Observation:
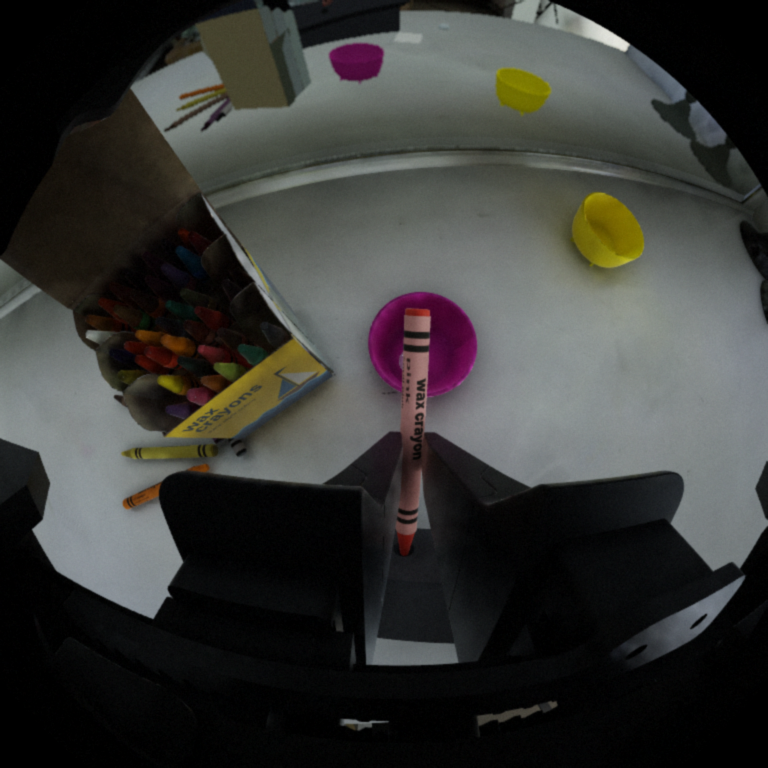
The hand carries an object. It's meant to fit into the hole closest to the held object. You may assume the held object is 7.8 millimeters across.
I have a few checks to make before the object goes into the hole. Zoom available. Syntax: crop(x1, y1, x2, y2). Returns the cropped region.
crop(350, 490, 490, 630)
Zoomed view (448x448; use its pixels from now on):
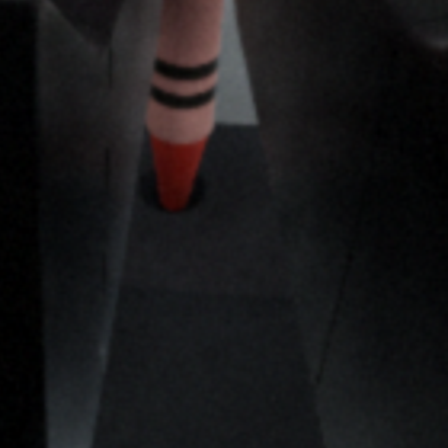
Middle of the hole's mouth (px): (172, 188)
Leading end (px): (173, 203)
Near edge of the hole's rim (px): (171, 212)
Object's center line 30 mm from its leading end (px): (187, 5)
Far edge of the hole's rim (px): (173, 164)
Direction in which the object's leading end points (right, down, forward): [-0.02, 0.97, 0.24]
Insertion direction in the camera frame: [0.02, 0.95, 0.32]
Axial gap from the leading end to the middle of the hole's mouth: 6.2 mm
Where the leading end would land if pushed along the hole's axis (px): (172, 234)
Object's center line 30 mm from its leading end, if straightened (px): (178, 19)
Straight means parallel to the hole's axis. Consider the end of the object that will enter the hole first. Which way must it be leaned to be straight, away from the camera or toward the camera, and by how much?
Away from the camera, 5°
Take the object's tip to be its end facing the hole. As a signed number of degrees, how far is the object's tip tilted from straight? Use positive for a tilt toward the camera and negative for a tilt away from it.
+5°
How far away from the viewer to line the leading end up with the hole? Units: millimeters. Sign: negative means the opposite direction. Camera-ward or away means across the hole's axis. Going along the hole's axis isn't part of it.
+8.5
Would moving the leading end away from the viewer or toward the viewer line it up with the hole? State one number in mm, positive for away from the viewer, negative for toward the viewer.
+8.5
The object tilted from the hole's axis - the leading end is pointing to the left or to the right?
Left
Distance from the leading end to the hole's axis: 8.5 mm
